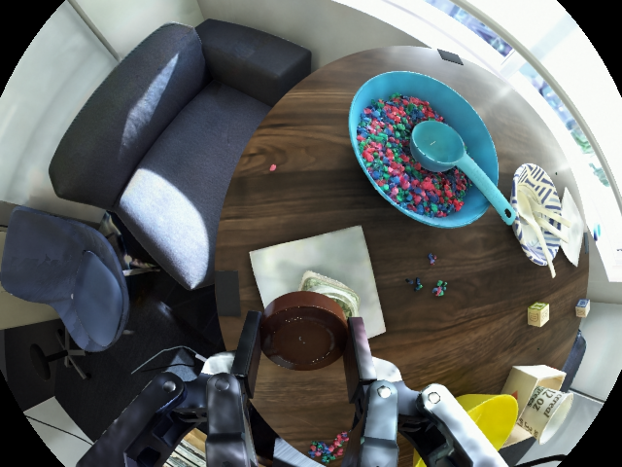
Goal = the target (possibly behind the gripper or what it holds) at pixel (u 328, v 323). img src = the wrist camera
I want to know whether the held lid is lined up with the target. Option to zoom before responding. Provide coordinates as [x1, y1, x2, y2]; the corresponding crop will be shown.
[230, 250, 400, 420]
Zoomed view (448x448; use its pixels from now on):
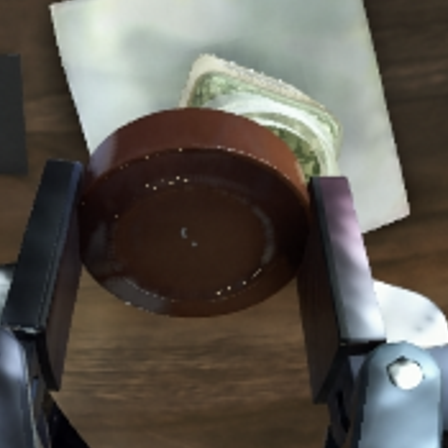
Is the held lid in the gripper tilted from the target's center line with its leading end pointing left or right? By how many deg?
Right, 5°
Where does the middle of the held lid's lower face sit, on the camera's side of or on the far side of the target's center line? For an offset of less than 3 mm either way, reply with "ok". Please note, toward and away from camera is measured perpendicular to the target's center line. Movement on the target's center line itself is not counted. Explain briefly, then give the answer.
Leading end at (193,202), target at (259,193)
Gap along the axis ≈ 15.7 mm
Pushed straight on, it lands at (192,182)
Its miss has a component of 25.6 px towards the camera
Scale that way ≈ 4.23 px/mm
Offset = 25.6 / 4.23 = 6.1 mm
Final answer: Camera's side
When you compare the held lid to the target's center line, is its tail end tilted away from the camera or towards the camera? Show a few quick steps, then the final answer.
If it were straight, the held lid would be seen about 17° from end-on
It's seen about 40° from end-on
Its tail end leans 40 - 17 = 23° away from the camera, so its leading end points towards the camera
Final answer: Away
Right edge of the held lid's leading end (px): (306,182)
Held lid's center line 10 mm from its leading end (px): (194,236)
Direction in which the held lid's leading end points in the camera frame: [-0.04, -0.30, 0.95]
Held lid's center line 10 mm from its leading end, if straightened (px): (193,218)
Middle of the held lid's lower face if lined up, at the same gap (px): (268,214)
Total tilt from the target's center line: 23°
